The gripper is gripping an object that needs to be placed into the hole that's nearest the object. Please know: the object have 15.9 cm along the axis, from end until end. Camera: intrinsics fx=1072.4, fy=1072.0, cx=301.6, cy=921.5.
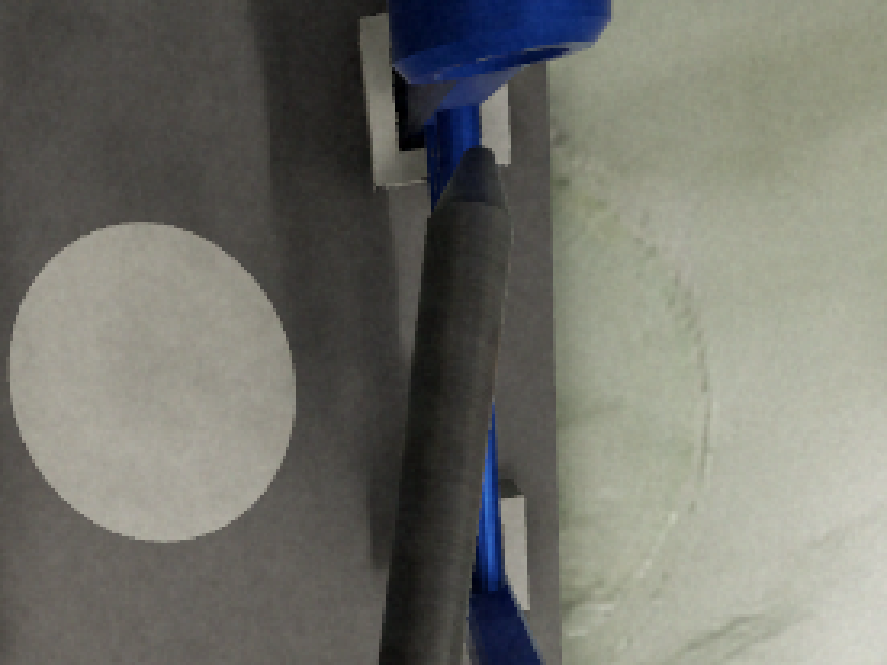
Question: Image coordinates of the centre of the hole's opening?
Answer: [500, 63]

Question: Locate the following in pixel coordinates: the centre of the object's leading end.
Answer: [479, 152]

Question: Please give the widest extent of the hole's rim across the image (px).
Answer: 131 px

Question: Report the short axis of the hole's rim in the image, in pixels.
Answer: 12 px

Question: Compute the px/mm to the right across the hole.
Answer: 7.9

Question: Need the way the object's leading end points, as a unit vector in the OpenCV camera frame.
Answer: [0.10, -0.99, -0.14]

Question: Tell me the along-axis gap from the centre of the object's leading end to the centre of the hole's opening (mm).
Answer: 9.0 mm

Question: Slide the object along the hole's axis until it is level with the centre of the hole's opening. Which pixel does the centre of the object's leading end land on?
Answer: [474, 69]

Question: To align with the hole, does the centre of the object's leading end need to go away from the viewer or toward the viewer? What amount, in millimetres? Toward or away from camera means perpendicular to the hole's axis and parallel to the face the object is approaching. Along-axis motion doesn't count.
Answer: Hard to tell from this view: somewhere between 12.0 mm toward and 5.0 mm away. A closer look or another angle would help.

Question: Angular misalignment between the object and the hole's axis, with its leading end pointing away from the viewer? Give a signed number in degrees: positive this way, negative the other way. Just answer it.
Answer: 27

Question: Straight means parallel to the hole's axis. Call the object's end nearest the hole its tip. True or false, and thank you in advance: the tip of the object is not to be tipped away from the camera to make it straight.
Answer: True

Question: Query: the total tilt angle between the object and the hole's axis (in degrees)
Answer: 29 degrees
